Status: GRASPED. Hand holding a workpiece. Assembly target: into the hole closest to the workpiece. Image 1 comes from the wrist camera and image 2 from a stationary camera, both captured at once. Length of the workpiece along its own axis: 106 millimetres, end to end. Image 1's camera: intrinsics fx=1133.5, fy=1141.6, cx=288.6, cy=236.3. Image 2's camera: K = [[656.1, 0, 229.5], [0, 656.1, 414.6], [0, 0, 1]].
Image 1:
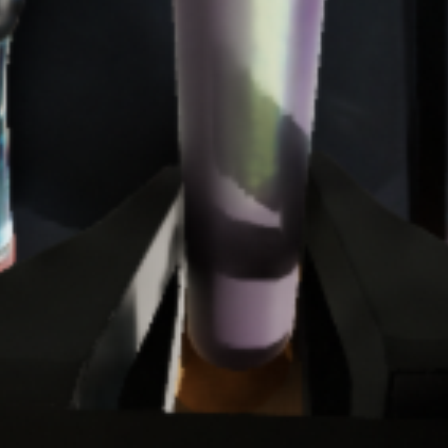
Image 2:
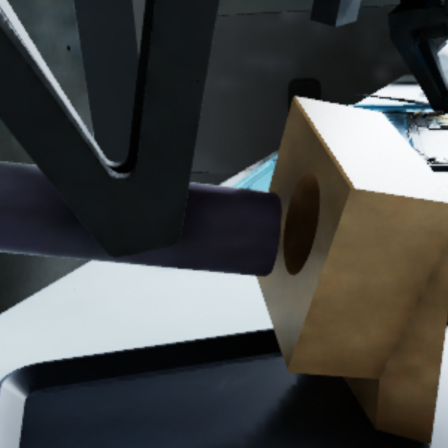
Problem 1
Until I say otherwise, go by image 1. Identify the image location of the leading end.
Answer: (238, 324)

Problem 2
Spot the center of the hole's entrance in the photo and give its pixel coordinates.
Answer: (226, 356)

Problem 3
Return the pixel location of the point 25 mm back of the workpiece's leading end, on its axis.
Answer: (241, 232)

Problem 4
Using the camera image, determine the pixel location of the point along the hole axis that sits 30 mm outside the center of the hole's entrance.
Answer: (202, 260)

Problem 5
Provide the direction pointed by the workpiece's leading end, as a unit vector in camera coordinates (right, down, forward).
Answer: [-0.05, 0.59, 0.81]

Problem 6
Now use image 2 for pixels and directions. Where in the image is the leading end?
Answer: (273, 235)

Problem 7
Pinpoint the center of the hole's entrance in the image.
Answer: (300, 225)

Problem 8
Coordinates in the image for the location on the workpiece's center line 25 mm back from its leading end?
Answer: (156, 224)

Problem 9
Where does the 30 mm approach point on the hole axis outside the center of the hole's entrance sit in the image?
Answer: (158, 206)

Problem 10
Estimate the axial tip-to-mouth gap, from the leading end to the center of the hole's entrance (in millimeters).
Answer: 4.6

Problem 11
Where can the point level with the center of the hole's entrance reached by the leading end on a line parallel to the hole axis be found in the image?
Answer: (294, 238)

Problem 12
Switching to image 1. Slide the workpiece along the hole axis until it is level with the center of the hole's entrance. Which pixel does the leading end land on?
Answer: (241, 338)

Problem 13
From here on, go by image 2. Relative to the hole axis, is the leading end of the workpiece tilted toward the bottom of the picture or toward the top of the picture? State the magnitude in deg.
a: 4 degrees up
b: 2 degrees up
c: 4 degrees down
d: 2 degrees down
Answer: b

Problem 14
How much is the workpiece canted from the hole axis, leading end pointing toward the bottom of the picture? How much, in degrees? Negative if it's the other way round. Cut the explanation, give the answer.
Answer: -2

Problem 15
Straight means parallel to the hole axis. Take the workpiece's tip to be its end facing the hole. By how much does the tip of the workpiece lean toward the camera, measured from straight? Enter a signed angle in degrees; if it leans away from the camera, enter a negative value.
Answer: 7°

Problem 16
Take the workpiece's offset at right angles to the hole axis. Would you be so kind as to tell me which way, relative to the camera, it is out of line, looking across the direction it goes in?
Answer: Away from the camera

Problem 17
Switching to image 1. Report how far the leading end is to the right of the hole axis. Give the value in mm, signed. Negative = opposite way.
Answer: 3.0

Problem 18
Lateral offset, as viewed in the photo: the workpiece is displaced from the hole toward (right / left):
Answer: Right

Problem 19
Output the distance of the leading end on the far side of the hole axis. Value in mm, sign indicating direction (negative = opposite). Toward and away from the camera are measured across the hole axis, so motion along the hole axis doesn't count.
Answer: 2.7
